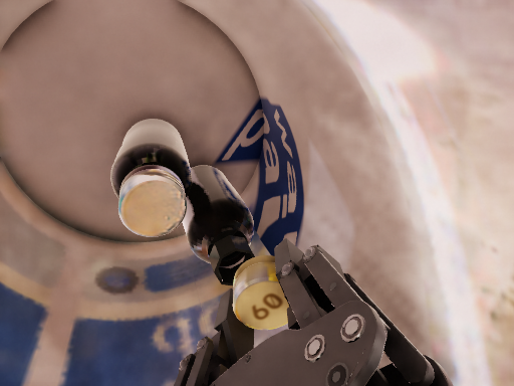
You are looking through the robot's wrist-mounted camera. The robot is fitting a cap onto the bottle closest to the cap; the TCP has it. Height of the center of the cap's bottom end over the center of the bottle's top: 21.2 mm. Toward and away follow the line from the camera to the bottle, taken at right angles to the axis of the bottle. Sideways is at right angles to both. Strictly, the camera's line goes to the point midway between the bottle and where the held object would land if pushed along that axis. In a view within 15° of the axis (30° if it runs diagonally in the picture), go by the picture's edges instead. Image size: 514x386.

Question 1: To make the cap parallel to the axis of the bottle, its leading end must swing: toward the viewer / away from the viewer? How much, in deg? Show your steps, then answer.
Leading end at (265, 280)
10 mm back along its center line: (266, 295)
If it were straight, that would be at (273, 295)
The difference has a component of 2.3 px toward the viewer
At about 1.8 px/mm, that's 2.3 / 1.8 = 1.3 mm
Its tail end leans asin(1.3 / 10) = 7° that way, so its leading end points away from the viewer
=> 7° toward

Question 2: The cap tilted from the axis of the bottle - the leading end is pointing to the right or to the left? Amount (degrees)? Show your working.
Leading end at (265, 280)
10 mm back along its center line: (266, 295)
If it were straight, that would be at (273, 295)
The difference has a component of 6.7 px to the left
At about 2.43 px/mm, that's 6.7 / 2.43 = 2.8 mm
Its tail end leans asin(2.8 / 10) = 16° that way, so its leading end points to the right
=> 16° right

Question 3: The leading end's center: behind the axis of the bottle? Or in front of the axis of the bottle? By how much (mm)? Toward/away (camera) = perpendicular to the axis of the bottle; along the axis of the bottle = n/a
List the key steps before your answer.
Leading end at (265, 280), bottle at (236, 268)
Gap along the axis ≈ 21.2 mm
Pushed straight on, it lands at (250, 254)
Its miss has a component of 5.1 px toward the viewer
Scale that way ≈ 1.61 px/mm
Offset = 5.1 / 1.61 = 3.2 mm
=> 3.2 mm in front

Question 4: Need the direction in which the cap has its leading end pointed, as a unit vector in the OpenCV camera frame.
[-0.01, -0.38, 0.93]
